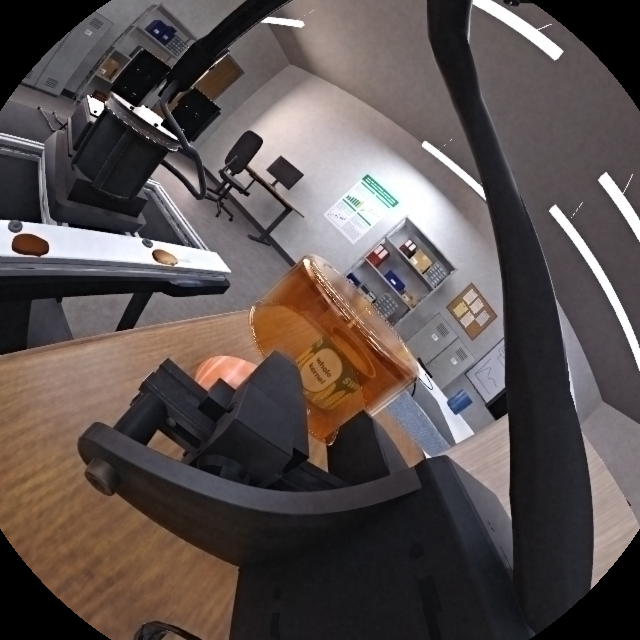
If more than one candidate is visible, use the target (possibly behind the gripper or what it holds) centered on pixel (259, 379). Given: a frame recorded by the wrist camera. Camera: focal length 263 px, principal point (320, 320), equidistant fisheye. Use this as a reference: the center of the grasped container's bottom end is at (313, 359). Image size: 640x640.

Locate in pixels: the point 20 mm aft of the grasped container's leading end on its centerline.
(341, 335)

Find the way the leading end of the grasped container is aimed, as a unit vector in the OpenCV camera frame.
[-0.70, 0.66, 0.28]

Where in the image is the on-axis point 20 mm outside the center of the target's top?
(282, 358)

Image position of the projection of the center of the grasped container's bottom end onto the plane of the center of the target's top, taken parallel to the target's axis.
(271, 396)

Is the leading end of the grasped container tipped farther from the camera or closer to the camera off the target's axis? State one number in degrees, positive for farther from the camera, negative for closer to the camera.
+2

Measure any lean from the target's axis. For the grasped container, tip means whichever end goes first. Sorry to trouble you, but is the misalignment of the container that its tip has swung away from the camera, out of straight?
Yes

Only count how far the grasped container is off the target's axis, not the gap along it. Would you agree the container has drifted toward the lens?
Yes

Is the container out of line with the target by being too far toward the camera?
Yes
